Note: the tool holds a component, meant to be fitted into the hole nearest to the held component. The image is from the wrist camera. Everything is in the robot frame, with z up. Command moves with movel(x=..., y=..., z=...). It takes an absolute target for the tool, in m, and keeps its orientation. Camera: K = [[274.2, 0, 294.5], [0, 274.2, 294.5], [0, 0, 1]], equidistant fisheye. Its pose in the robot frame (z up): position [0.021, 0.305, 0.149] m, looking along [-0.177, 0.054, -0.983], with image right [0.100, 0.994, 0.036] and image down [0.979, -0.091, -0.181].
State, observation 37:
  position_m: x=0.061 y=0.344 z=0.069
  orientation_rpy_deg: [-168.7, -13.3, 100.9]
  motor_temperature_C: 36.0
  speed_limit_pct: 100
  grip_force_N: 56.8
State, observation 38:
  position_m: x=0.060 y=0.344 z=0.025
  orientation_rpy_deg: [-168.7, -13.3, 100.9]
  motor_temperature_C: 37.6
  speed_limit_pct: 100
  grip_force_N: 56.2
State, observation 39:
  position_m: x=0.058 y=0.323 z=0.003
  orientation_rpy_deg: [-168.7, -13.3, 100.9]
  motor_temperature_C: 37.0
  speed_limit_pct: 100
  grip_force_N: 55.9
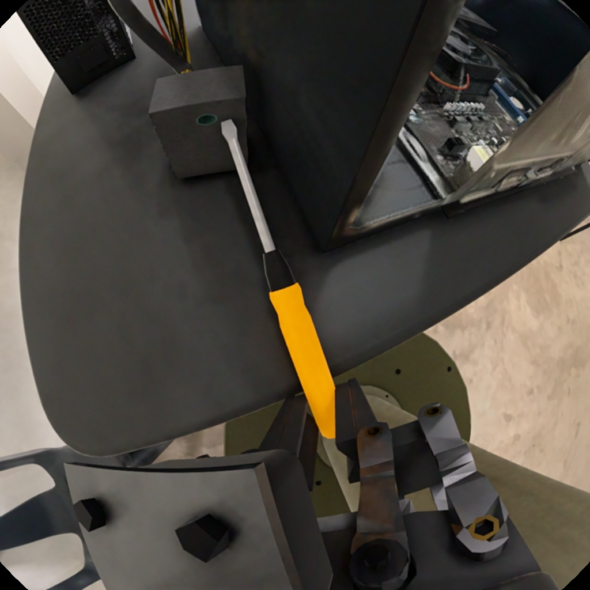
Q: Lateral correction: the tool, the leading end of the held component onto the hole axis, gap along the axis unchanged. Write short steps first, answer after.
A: Now at x=0.058 y=0.323 z=0.003
Move by x=0.001 y=-0.010 z=0.002
x: 0.058 + 0.001 = 0.059
y: 0.323 - 0.010 = 0.313
z: 0.003 + 0.002 = 0.005
Answer: movel(x=0.059, y=0.313, z=0.005)
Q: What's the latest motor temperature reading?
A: 37.0 C
